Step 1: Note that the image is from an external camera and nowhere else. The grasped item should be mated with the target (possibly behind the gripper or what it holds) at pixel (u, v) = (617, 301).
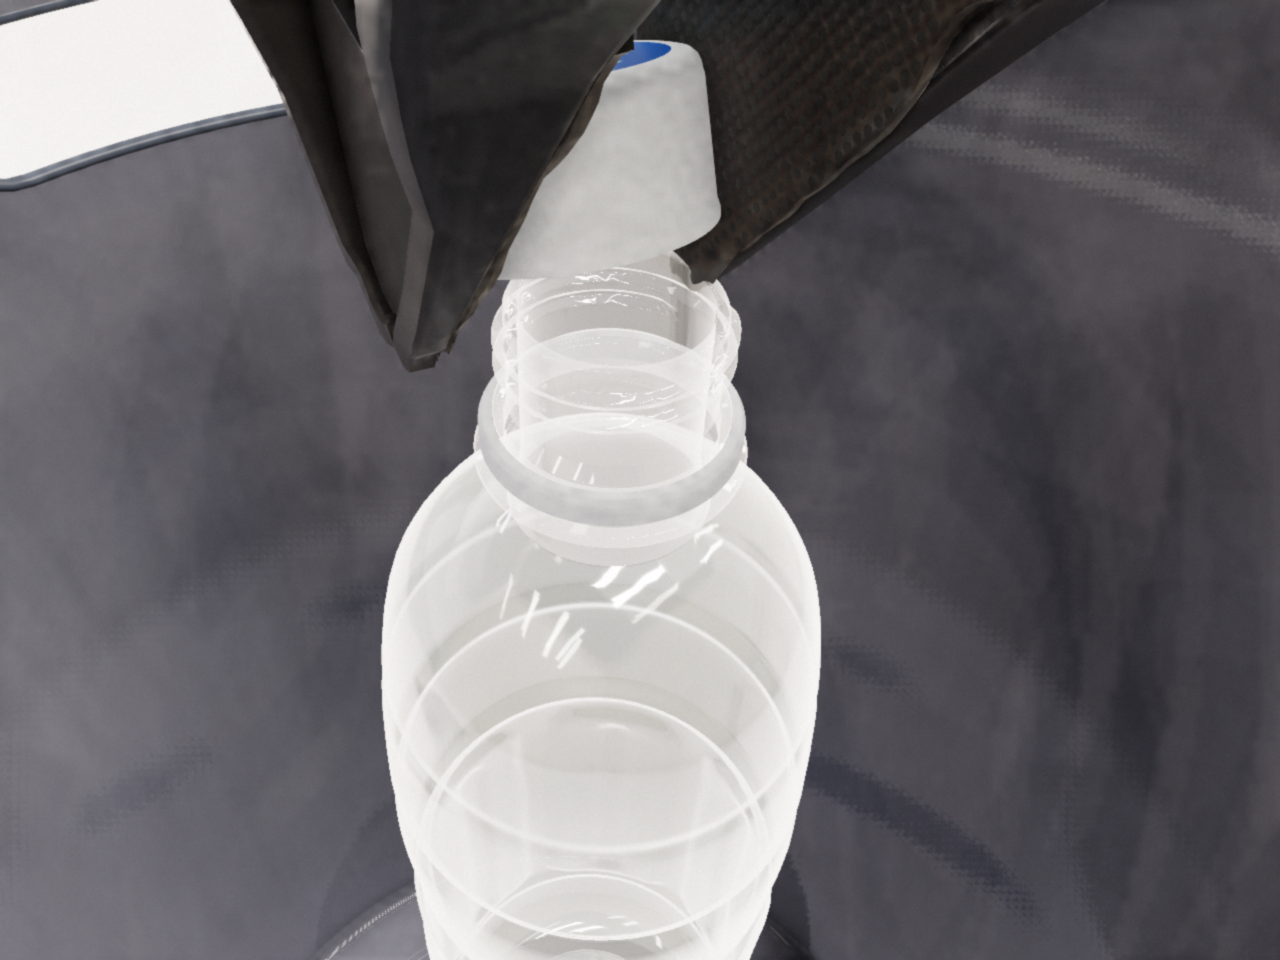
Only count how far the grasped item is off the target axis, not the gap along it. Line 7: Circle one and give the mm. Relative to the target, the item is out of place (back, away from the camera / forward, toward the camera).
Back, away from the camera, 1 mm
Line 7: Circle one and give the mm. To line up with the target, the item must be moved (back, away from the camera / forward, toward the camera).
Forward, toward the camera, 1 mm
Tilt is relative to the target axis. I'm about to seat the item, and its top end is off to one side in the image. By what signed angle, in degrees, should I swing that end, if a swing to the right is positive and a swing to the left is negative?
9°
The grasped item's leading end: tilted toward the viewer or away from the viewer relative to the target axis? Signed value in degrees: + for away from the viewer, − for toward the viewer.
-17
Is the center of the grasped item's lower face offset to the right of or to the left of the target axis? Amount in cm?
Left, 0.5 cm
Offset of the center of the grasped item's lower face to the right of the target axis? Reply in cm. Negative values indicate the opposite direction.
-0.5
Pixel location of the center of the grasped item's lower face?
[571, 231]
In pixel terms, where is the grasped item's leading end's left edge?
[423, 250]
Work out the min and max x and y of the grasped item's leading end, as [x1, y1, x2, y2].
[421, 190, 721, 280]
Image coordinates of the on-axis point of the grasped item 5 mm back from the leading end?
[563, 182]
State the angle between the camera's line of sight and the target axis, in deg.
54 deg
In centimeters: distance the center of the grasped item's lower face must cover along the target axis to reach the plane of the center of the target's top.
0.8 cm
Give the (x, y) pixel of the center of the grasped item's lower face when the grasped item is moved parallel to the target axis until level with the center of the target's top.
[571, 292]
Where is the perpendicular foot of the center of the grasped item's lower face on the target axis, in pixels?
[619, 239]
